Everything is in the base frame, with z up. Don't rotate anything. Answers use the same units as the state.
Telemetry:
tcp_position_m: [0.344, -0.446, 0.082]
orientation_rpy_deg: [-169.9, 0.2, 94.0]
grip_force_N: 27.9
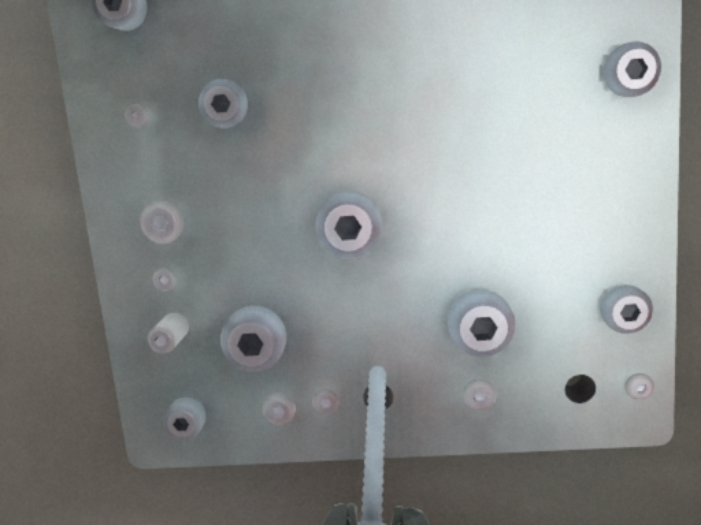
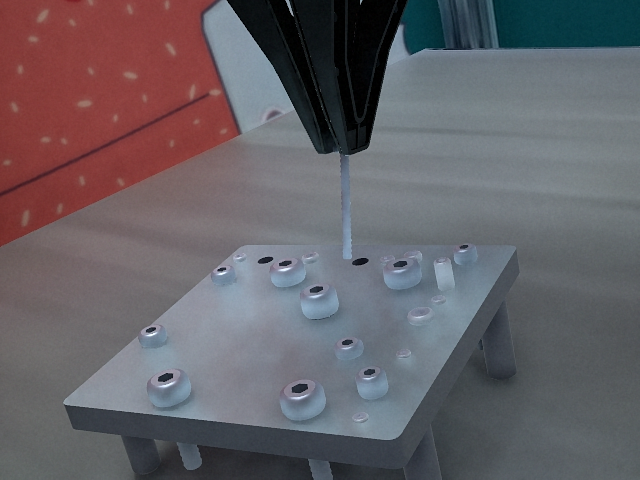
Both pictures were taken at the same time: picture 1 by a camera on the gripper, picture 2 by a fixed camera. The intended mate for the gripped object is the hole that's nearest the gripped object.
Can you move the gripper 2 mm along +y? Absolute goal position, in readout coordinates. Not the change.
[0.344, -0.444, 0.082]
